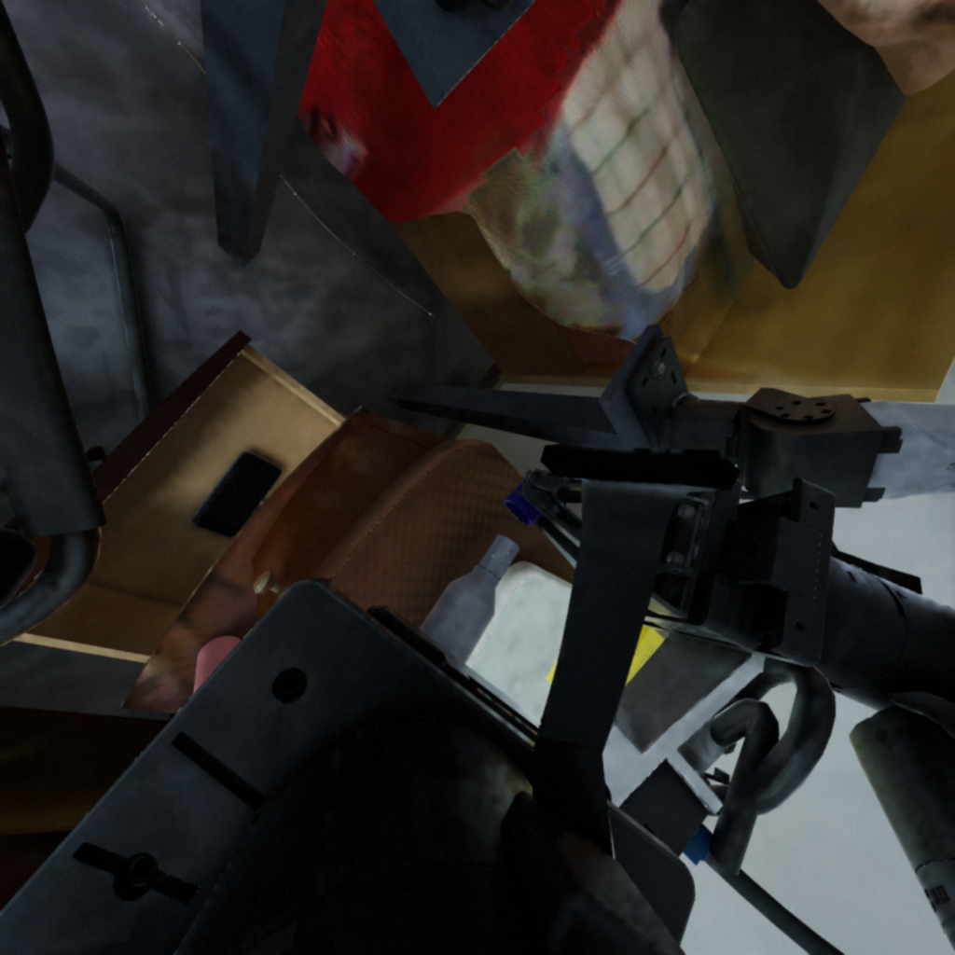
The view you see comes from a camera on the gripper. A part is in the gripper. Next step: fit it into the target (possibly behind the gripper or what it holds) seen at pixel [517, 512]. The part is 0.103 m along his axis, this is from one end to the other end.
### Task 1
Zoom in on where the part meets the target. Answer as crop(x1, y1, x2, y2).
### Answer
crop(410, 420, 600, 610)
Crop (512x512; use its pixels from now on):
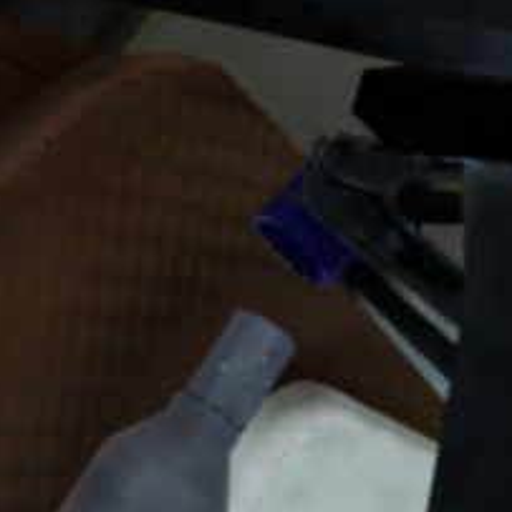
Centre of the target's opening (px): (290, 250)
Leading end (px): (265, 329)
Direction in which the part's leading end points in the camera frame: [0.55, -0.76, 0.33]
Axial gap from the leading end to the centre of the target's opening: 10.9 mm
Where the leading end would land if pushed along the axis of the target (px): (303, 288)
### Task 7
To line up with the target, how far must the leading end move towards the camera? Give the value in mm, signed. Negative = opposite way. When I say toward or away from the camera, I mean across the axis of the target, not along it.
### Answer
14.1
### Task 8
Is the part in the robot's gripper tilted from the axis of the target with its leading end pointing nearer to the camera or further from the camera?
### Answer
Further
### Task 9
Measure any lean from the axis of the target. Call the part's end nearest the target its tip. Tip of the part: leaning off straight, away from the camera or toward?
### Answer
Away
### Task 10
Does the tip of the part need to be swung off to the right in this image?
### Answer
Yes.
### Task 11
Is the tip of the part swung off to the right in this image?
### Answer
No.
